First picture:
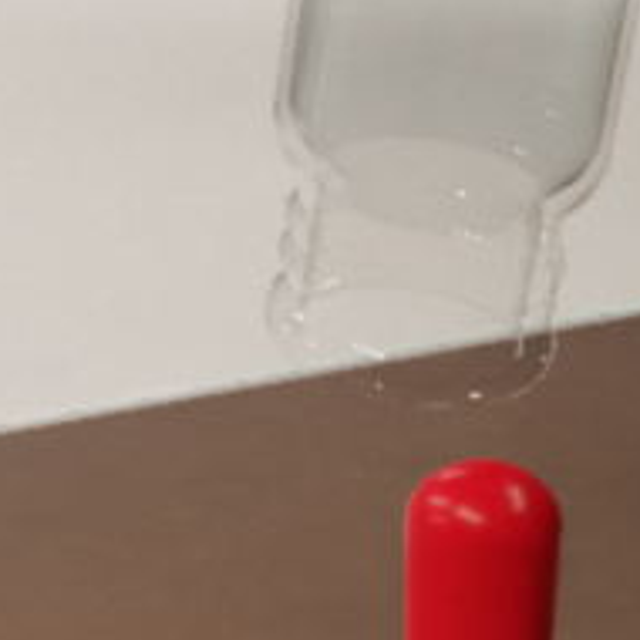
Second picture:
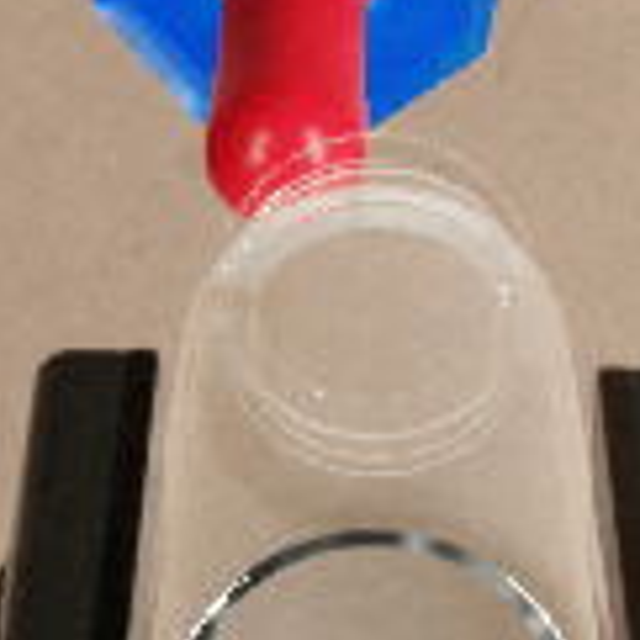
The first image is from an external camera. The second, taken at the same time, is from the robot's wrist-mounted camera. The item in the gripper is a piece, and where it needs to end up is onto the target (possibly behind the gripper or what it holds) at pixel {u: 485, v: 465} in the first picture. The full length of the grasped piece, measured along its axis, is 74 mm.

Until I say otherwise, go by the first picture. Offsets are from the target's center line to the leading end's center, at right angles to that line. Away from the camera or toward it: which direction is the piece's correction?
Away from the camera.
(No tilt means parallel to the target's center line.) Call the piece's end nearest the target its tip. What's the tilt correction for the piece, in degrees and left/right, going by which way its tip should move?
7° right
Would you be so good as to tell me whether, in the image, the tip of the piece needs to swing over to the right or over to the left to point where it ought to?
It needs to swing 7° over to the right.
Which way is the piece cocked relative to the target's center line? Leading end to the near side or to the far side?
Far side
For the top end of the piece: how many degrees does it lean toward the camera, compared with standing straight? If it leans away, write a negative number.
+10°
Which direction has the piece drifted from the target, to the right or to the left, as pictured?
It has drifted to the left.
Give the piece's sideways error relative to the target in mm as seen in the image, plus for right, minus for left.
-6.7 mm
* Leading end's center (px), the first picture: (405, 343)
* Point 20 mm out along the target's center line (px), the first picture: (494, 228)
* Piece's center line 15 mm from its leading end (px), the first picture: (435, 174)
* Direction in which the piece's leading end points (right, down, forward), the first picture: [-0.07, 0.85, 0.53]
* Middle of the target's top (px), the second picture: (283, 184)
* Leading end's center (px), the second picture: (375, 281)
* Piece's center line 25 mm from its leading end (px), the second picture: (375, 404)
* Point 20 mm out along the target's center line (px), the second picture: (275, 324)
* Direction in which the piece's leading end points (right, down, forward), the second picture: [0.01, -0.31, 0.95]
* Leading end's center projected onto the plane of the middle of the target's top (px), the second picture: (375, 205)
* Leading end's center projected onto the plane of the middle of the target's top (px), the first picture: (401, 473)
